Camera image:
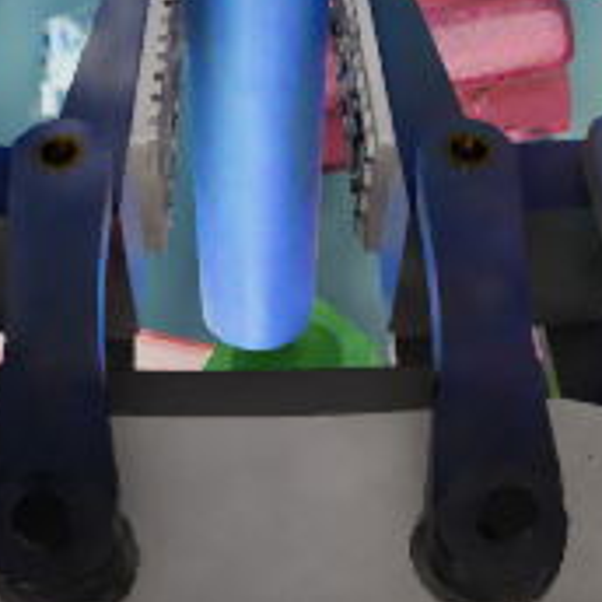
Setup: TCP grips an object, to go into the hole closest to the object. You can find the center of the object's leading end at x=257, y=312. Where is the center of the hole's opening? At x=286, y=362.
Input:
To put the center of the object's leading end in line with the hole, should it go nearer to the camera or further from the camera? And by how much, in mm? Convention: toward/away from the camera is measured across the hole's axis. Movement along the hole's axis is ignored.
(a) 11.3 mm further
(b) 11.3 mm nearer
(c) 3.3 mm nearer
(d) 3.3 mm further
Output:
b
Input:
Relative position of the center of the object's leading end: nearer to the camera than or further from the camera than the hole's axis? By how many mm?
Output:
11.3 mm further
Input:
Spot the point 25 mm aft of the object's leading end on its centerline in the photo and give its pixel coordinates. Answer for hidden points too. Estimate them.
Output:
x=257, y=236
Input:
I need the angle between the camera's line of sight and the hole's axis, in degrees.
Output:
37
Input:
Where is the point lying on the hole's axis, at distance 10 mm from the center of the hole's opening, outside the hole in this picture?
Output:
x=279, y=336
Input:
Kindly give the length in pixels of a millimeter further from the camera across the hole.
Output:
3.5
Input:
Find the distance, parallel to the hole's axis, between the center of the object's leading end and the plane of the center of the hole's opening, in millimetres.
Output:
6.1 mm
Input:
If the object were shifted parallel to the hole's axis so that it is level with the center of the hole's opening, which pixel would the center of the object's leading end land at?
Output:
x=262, y=329
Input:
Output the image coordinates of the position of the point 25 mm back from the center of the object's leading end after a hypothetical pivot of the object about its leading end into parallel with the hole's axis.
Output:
x=237, y=237
